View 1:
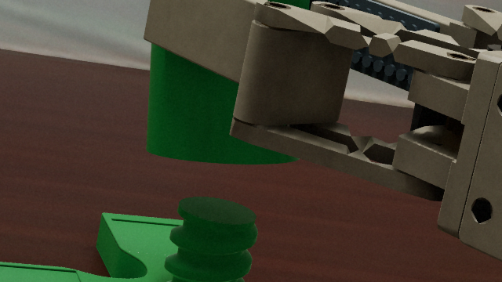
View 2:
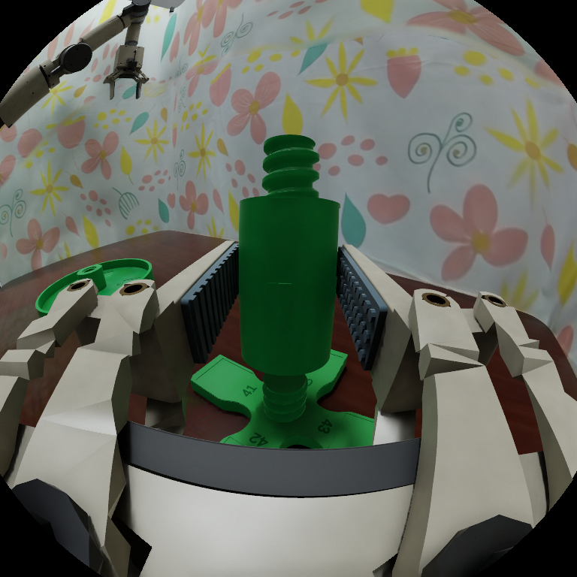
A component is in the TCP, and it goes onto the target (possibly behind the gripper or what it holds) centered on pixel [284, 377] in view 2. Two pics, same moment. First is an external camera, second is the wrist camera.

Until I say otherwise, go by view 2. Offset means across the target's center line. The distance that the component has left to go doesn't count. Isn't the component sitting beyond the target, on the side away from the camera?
Yes

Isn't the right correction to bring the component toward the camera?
Yes

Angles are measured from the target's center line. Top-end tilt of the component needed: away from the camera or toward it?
The top end needs tilting 12° toward the camera.

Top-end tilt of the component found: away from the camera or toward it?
The top end is tilted 12° away from the camera.
